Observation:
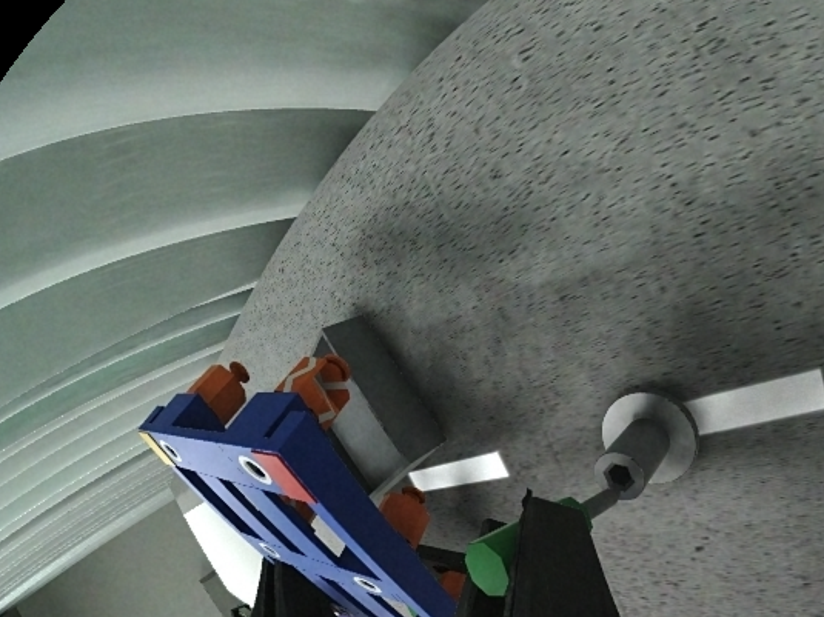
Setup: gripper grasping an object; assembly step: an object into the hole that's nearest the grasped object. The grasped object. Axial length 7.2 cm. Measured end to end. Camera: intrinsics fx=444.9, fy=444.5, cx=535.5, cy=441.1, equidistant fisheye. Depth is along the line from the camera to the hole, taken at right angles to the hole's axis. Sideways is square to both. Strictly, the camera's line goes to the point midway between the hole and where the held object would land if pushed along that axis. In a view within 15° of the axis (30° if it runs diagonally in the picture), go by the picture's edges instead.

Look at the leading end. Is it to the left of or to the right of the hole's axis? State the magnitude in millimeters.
Right, 3.4 mm

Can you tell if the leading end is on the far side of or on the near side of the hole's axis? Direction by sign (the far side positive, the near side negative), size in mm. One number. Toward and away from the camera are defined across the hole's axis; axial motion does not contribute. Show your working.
Leading end at (618, 492), hole at (618, 477)
Gap along the axis ≈ 4.5 mm
Pushed straight in, it lands at (622, 486)
Its miss has a component of 4.6 px to the far side
Scale that way ≈ 1.98 px/mm
Offset = 4.6 / 1.98 = 2.3 mm
So: 2.3

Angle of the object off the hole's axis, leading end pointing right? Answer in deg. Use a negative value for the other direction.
12

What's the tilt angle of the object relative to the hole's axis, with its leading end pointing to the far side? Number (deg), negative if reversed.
7
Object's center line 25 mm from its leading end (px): (582, 513)
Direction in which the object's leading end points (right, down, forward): [0.63, -0.21, 0.75]
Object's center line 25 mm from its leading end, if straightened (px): (589, 528)
